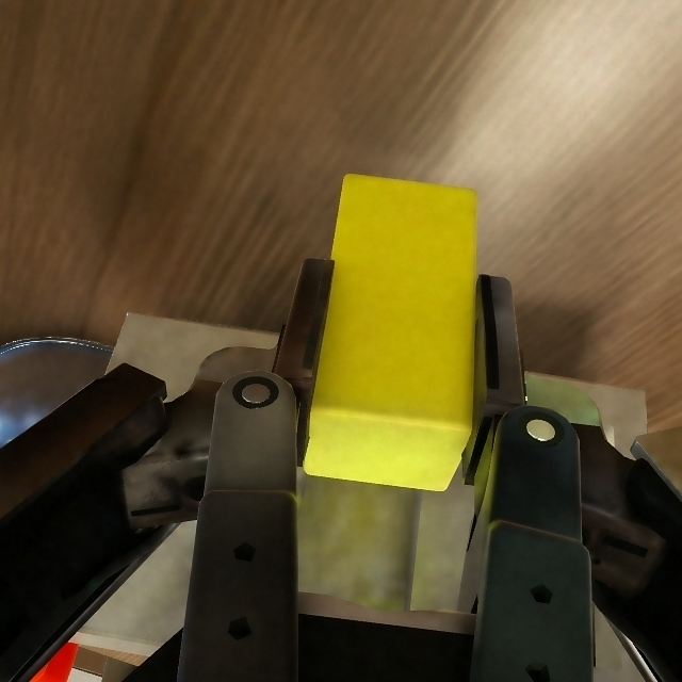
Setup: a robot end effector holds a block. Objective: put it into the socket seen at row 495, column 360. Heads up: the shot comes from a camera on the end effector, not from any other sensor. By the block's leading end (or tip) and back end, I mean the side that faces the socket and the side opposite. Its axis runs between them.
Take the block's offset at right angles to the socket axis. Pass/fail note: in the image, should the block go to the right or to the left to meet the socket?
To the left
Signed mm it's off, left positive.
-1 mm
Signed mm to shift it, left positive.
1 mm
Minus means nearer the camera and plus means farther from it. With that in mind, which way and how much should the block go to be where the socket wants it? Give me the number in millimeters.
-22 mm
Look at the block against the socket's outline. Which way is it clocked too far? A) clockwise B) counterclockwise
B
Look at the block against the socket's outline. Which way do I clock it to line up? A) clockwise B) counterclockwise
A
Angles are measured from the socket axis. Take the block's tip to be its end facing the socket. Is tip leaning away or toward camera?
toward
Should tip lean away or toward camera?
away
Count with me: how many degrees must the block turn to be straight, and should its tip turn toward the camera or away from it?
3.8 degrees, away from the camera.
